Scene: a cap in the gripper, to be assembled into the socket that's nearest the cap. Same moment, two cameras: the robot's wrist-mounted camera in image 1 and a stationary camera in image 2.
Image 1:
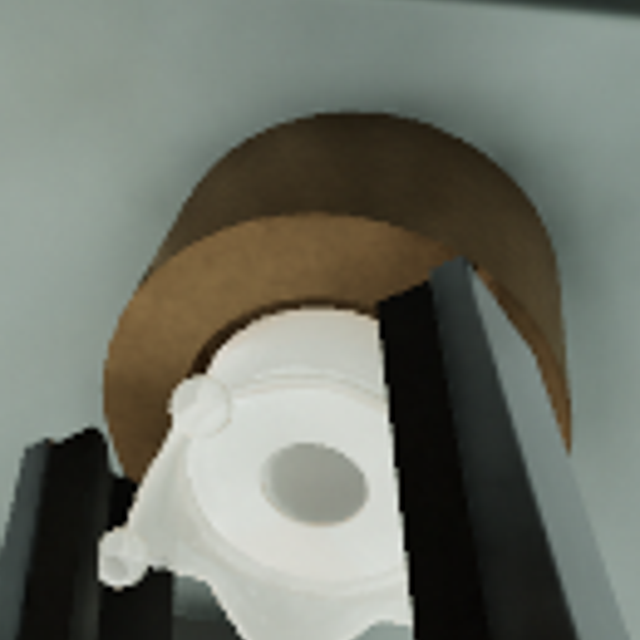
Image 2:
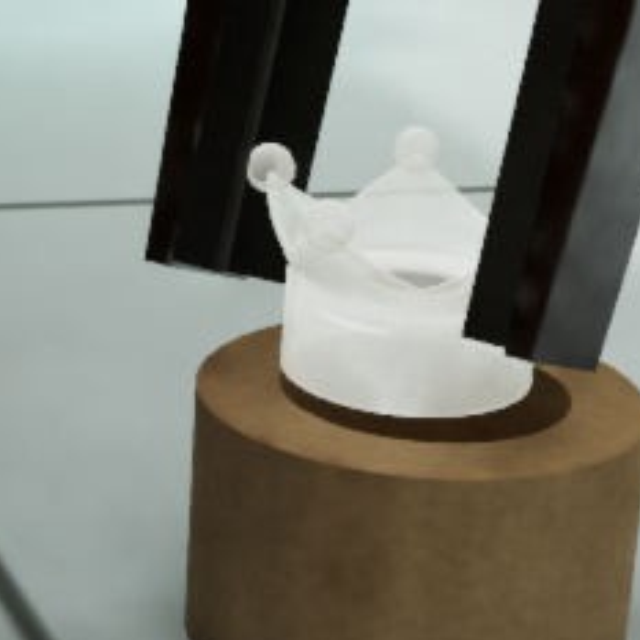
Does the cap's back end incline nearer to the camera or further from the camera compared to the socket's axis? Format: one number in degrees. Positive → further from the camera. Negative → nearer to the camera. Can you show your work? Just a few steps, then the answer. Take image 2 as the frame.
Leading end at [406, 371]
30 mm back along its center line: [422, 184]
If it were straight, that would be at [421, 184]
The difference has a component of 0.4 px nearer to the camera
At about 1.84 px/mm, that's 0.4 / 1.84 = 0.2 mm
Its back end leans asin(0.2 / 30) = 0° that way
So: 0

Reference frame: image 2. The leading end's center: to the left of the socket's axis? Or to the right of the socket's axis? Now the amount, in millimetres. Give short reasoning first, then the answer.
Leading end at [406, 371], socket at [426, 389]
Gap along the axis ≈ 2.9 mm
Pushed straight in, it lands at [405, 389]
Its miss has a component of 21.1 px to the left
Scale that way ≈ 6.49 px/mm
Offset = 21.1 / 6.49 = 3.3 mm
So: Left, 3.3 mm

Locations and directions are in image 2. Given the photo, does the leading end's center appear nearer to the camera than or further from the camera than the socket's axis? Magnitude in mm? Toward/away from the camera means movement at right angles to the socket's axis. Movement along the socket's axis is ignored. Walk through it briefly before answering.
Image 2: leading end at [406, 371], socket at [426, 389]
Image 1: leading end at [328, 422], socket at [327, 429]
Let g be the gap along the axis, d the offset away from image 2's camera, and s the offset to the right in image 2
s ≈ -3.2 mm
In image 2 it looks 2.4 mm out along the axis: 0.94 g + 0.35 d = 2.4
In image 1 it looks 0.0 mm across the axis (right is positive): 0.95 d - 0.33 s = 0.0
Solving: g = 3.0 mm, d = -1.1 mm
So: Nearer, 1.1 mm
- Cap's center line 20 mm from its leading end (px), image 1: [307, 509]
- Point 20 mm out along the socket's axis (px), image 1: [308, 515]
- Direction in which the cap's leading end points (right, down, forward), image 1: [0.21, -0.48, 0.85]
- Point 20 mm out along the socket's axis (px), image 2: [436, 266]
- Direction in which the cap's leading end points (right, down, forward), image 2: [-0.12, 0.91, 0.39]
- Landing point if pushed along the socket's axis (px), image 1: [331, 411]
